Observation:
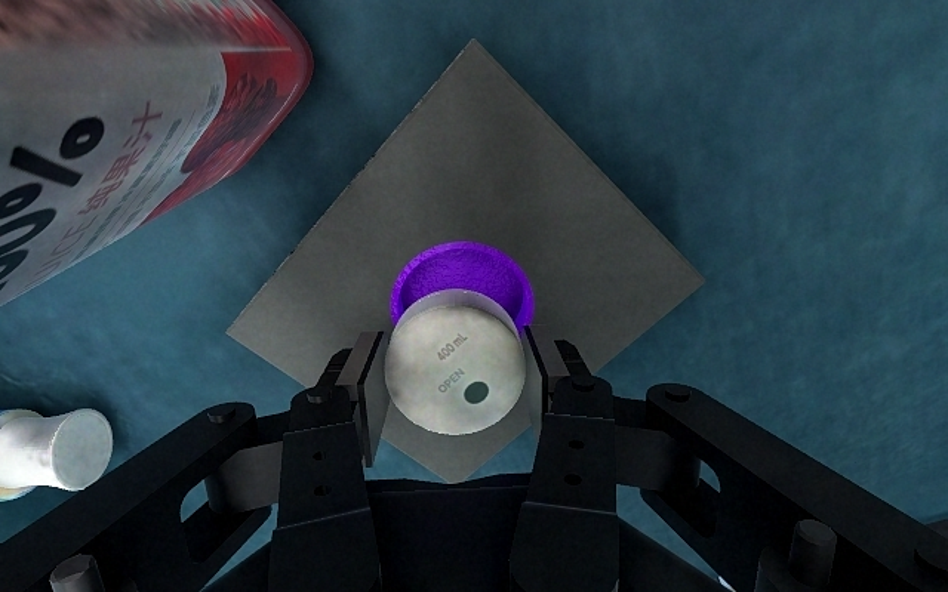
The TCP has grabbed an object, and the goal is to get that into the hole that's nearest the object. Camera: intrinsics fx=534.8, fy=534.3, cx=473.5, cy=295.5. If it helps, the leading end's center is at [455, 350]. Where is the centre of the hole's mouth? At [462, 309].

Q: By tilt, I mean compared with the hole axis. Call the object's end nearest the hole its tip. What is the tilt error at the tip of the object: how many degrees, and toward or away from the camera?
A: 10° away from the camera

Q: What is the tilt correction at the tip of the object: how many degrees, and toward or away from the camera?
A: 10° toward the camera

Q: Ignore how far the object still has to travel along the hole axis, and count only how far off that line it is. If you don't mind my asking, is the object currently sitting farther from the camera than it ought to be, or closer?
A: farther

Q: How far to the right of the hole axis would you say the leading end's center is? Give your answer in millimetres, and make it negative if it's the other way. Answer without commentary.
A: -2.1

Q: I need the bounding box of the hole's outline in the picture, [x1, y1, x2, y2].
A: [397, 248, 526, 363]

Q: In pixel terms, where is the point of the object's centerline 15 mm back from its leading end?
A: [455, 370]

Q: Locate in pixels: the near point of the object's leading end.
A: [455, 288]

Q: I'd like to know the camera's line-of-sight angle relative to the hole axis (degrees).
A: 27°

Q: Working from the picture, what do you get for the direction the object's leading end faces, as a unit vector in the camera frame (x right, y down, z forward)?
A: [-0.03, -0.28, 0.96]

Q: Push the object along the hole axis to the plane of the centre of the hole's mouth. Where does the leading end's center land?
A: [456, 328]

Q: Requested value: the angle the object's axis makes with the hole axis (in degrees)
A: 10°
